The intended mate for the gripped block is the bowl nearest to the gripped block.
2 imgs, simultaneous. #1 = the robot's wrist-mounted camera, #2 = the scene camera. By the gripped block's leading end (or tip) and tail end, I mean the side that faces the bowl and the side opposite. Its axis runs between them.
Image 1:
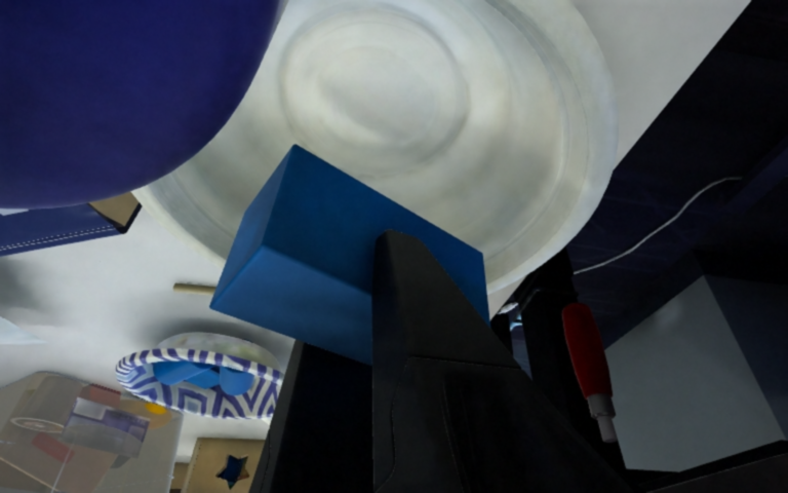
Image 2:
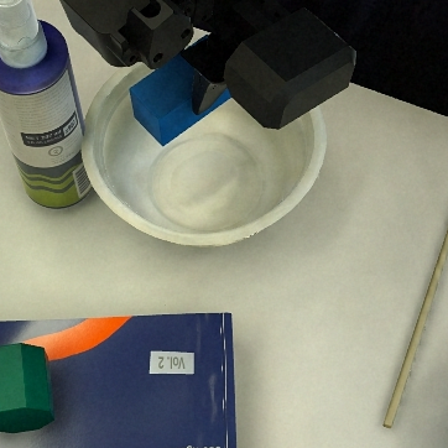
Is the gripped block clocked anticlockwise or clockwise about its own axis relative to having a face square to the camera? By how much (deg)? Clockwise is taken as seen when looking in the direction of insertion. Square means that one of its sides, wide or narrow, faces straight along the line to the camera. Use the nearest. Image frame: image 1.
Clockwise, 30°
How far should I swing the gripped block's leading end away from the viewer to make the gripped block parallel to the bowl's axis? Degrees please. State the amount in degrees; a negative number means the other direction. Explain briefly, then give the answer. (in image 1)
Leading end at (368, 232)
20 mm back along its center line: (361, 294)
If it were straight, that would be at (362, 294)
The difference has a component of 0.4 px toward the viewer
At about 2.16 px/mm, that's 0.4 / 2.16 = 0.2 mm
Its tail end leans asin(0.2 / 20) = 1° that way, so its leading end points away from the viewer
Final answer: -1
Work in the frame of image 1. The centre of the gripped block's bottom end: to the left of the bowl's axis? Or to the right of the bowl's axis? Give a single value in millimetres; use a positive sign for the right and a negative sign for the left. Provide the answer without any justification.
3.1
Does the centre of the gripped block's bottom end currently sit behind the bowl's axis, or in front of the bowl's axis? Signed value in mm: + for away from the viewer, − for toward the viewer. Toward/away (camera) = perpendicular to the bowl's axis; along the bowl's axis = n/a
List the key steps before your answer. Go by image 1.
Image 1: leading end at (368, 232), bowl at (362, 196)
Image 2: leading end at (186, 105), bowl at (202, 136)
Let g be the gap along the axis, d the offset away from image 1's camera, and s the offset to the right in image 1
s ≈ 3.1 mm
In image 1 it looks 9.6 mm out along the axis: 0.71 g + 0.71 d - 0.01 s = 9.6
In image 2 it looks -9.0 mm across the axis (right is positive): 0.92 d + 0.4 s = -9.0
Solving: g = 24.7 mm, d = -11.1 mm
Final answer: -11.1
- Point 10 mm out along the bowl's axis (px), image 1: (359, 219)
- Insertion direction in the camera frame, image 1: [0.03, -0.78, 0.62]
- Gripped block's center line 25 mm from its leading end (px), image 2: (183, 80)
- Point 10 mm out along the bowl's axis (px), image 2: (202, 127)
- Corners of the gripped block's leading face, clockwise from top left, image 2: (133, 117), (208, 64), (238, 93), (162, 147)
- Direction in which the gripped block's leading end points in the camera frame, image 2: [0.07, 0.37, 0.92]
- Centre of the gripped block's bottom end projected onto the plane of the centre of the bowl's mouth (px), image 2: (188, 128)
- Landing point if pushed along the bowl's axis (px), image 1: (374, 172)
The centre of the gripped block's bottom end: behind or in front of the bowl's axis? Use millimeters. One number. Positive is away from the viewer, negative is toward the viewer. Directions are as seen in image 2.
7.3
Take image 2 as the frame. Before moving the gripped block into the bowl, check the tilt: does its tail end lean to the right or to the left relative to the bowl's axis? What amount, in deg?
Left, 1°
